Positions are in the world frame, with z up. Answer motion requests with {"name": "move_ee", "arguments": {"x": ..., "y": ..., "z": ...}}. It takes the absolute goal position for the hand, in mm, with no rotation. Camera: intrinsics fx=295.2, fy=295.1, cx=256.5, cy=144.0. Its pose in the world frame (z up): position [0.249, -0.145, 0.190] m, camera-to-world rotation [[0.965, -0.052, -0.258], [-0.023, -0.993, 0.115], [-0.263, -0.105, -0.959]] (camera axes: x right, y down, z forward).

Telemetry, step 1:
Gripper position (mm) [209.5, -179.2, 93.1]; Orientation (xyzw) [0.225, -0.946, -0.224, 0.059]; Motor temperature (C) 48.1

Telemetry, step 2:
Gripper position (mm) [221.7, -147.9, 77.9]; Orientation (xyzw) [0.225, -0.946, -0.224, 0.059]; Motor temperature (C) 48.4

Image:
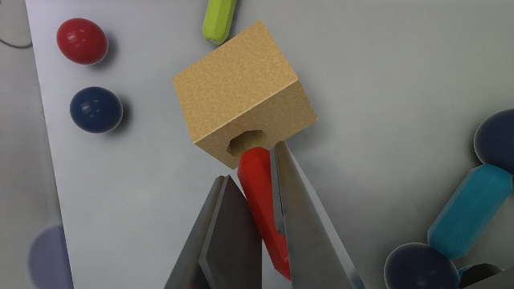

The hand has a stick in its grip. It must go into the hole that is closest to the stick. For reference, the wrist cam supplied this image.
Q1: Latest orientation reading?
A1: [0.225, -0.946, -0.224, 0.059]
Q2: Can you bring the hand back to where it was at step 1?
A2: {"name": "move_ee", "arguments": {"x": 209.5, "y": -179.2, "z": 93.1}}
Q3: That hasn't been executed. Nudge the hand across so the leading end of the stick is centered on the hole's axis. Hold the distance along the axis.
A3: {"name": "move_ee", "arguments": {"x": 221.3, "y": -149.5, "z": 74.4}}
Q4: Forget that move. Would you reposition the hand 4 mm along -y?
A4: {"name": "move_ee", "arguments": {"x": 221.7, "y": -151.9, "z": 77.9}}
